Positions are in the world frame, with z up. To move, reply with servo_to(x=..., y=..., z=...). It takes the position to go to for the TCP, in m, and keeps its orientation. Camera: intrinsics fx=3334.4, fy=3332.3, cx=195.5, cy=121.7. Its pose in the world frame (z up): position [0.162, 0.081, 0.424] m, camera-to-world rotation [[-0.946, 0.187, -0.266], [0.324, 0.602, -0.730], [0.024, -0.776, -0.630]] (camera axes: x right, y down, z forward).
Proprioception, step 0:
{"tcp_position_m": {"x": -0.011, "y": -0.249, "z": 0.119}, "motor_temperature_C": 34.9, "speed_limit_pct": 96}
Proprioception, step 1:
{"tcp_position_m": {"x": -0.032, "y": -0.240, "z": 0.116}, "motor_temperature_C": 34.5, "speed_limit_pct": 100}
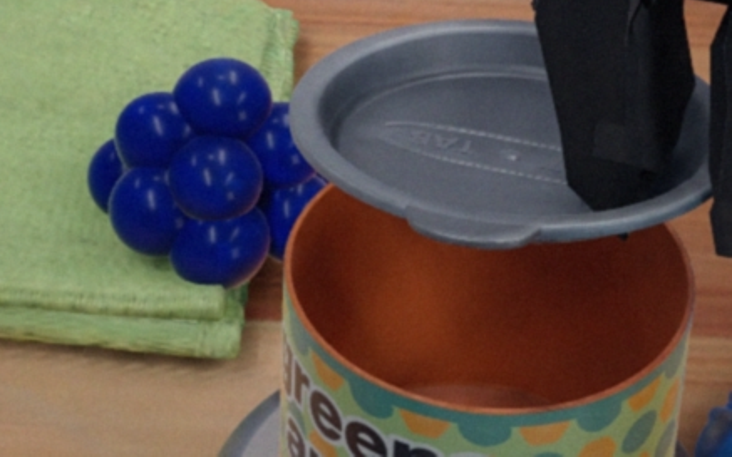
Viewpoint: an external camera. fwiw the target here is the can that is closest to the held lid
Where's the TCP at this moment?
{"x": -0.032, "y": -0.240, "z": 0.116}
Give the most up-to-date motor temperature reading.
34.5 C
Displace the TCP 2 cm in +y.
servo_to(x=-0.032, y=-0.220, z=0.116)
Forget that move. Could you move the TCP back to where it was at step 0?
servo_to(x=-0.011, y=-0.249, z=0.119)
